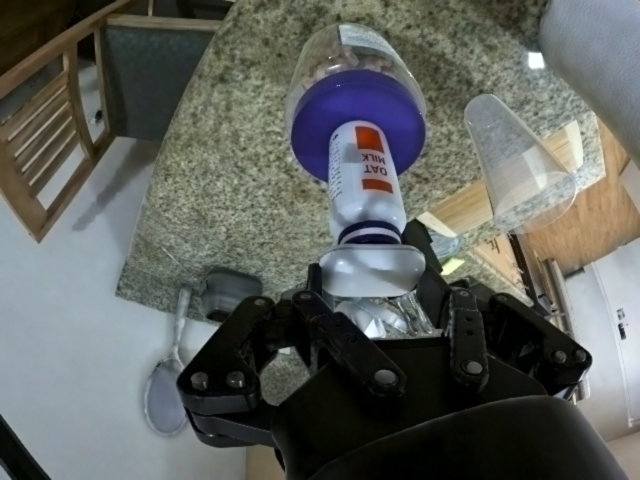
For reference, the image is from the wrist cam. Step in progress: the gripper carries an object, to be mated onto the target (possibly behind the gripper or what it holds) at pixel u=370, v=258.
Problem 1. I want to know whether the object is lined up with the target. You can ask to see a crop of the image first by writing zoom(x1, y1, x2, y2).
zoom(320, 210, 440, 330)
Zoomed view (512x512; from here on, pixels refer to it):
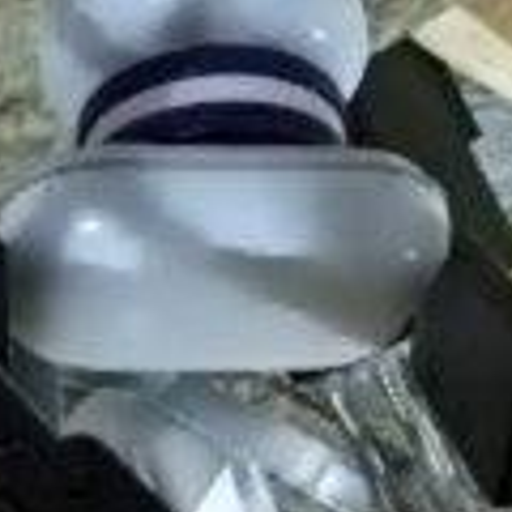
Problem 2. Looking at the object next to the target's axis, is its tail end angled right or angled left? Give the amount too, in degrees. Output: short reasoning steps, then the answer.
Leading end at [213, 206]
10 mm back along its center line: [218, 270]
If it were straight, that would be at [219, 271]
The difference has a component of 1.3 px left
At about 7.46 px/mm, that's 1.3 / 7.46 = 0.2 mm
Its tail end leans asin(0.2 / 10) = 1° that way, so its leading end points right
Answer: left, 1°
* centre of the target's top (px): [217, 206]
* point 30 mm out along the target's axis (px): [234, 408]
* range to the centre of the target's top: 17.8 cm
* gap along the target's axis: 1.3 mm
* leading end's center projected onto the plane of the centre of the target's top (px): [213, 197]
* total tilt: 1°
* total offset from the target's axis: 2.5 mm
